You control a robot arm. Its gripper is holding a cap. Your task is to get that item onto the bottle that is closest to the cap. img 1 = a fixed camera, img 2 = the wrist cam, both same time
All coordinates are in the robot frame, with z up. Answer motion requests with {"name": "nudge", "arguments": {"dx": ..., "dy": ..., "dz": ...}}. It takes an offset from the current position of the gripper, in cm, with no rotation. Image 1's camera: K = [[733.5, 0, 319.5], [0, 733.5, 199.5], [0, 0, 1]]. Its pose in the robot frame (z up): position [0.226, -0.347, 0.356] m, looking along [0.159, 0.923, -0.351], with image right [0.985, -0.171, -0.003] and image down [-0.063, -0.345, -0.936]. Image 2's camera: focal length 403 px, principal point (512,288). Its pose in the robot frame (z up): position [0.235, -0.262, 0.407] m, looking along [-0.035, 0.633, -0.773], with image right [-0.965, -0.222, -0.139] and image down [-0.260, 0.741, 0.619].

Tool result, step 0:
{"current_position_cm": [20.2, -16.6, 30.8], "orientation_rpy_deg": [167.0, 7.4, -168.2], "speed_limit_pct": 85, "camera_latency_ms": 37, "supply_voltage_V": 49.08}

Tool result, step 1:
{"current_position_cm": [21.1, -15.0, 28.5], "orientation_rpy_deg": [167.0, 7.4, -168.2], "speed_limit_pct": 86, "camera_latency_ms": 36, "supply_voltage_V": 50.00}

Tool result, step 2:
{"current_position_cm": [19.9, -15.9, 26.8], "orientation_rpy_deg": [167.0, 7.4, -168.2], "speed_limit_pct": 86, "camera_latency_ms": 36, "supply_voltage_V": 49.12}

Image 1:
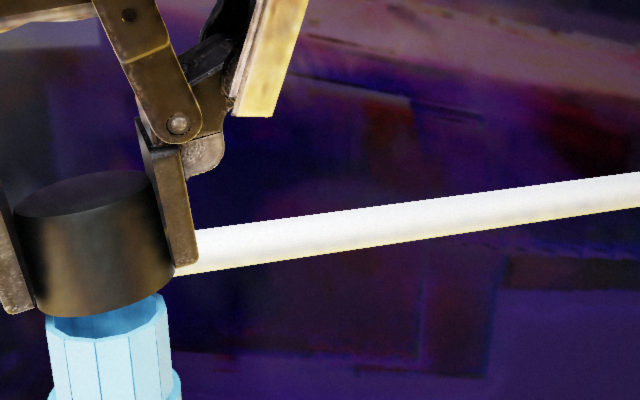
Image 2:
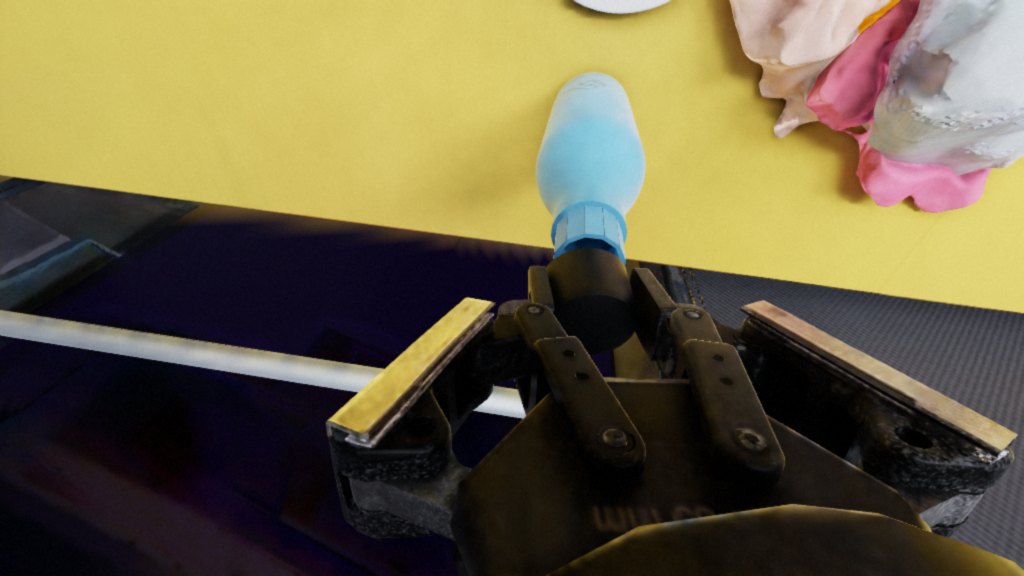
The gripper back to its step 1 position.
{"name": "nudge", "arguments": {"dx": 1.2, "dy": 0.9, "dz": 1.7}}

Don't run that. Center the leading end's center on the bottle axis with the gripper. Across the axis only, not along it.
{"name": "nudge", "arguments": {"dx": 0.0, "dy": -0.5, "dz": 0.0}}

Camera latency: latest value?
36 ms

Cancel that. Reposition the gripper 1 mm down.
{"name": "nudge", "arguments": {"dx": 0.0, "dy": 0.0, "dz": -0.1}}
